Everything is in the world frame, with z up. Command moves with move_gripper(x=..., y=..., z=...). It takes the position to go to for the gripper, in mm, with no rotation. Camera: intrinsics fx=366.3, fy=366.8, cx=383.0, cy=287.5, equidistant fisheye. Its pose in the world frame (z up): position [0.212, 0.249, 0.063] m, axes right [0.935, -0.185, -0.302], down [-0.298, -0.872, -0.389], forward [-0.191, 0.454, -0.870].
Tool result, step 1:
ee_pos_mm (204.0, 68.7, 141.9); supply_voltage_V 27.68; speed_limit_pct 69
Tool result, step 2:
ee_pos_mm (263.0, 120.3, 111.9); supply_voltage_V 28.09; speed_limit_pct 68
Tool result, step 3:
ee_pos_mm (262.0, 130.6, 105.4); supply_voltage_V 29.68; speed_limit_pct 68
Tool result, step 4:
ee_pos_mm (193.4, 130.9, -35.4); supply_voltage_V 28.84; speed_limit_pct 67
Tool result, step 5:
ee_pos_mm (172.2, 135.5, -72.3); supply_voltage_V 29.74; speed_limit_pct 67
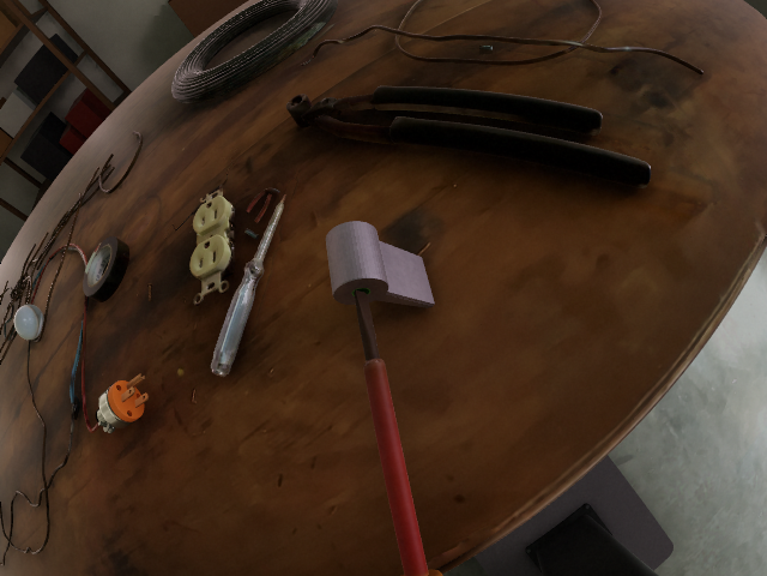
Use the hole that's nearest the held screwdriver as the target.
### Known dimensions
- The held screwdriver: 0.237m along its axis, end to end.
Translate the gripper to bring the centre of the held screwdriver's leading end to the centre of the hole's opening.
move_gripper(x=171.7, y=136.7, z=-75.2)

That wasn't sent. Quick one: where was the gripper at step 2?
(263.0, 120.3, 111.9)

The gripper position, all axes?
(172.2, 135.5, -72.3)

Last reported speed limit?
67%
